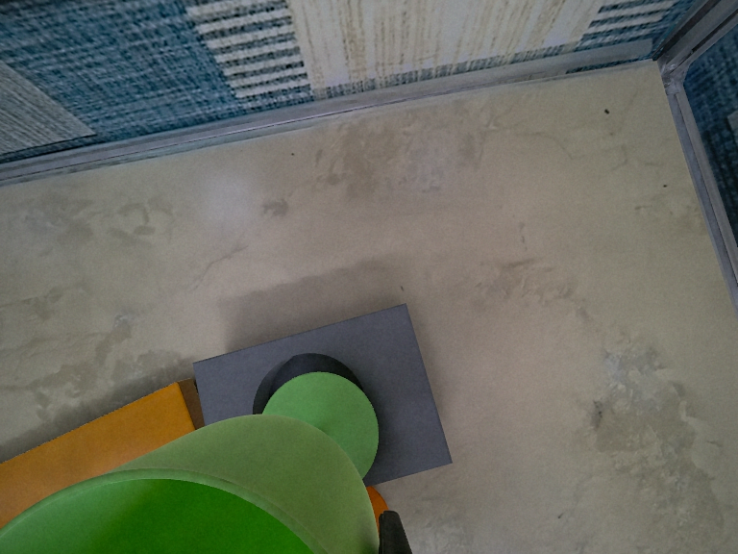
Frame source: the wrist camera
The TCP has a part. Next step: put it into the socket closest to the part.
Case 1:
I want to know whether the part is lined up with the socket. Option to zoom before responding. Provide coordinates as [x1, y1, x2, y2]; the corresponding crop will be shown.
[210, 204, 560, 554]
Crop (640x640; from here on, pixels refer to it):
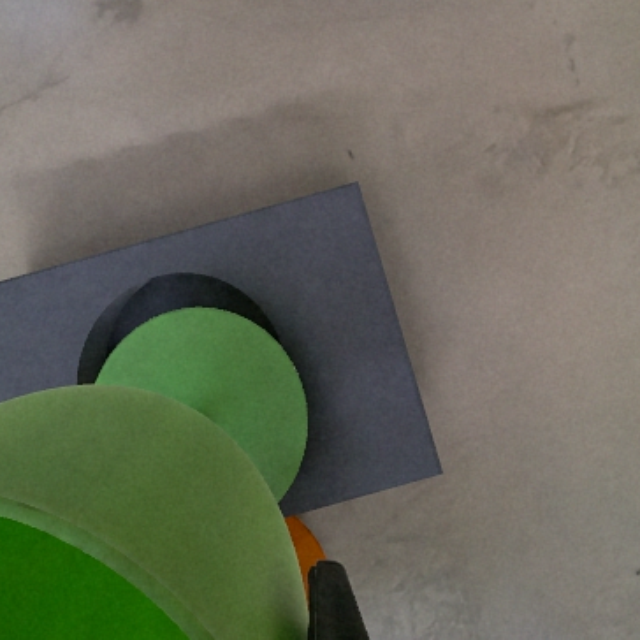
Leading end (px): (197, 419)
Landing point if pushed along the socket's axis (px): (204, 409)
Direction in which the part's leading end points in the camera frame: [0.03, 0.15, 0.99]
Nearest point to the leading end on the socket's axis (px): (174, 390)
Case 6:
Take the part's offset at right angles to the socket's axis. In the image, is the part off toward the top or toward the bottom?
Bottom
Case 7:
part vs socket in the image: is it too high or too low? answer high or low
low
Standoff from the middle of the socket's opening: 12.5 mm
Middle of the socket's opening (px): (181, 380)
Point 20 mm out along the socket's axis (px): (169, 395)
